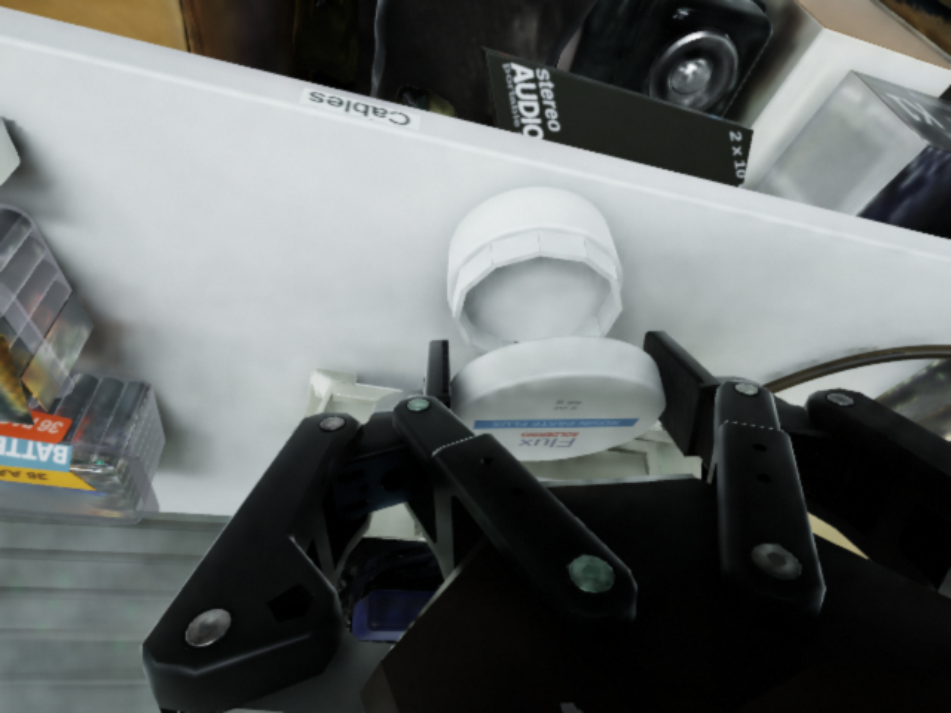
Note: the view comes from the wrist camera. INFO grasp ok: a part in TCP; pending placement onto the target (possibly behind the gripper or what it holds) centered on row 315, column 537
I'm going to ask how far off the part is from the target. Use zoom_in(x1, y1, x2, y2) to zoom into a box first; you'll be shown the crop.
zoom_in(380, 200, 700, 520)
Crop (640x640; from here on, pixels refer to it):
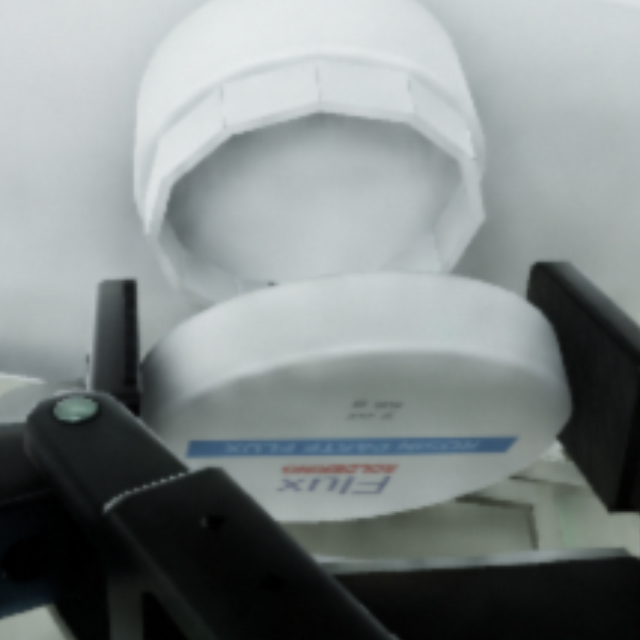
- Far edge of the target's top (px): (328, 325)
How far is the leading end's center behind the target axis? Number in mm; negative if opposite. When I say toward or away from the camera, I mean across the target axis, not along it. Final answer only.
1
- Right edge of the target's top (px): (486, 204)
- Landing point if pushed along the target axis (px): (319, 231)
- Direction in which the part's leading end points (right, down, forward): [-0.06, -0.86, 0.50]
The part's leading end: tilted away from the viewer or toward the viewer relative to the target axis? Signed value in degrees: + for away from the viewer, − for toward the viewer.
-7
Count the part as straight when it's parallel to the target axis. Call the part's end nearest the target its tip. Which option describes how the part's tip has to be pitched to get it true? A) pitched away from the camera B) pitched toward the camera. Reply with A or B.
A
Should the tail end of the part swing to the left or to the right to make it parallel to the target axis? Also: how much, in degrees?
0°
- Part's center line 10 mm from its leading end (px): (348, 437)
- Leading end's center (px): (339, 376)
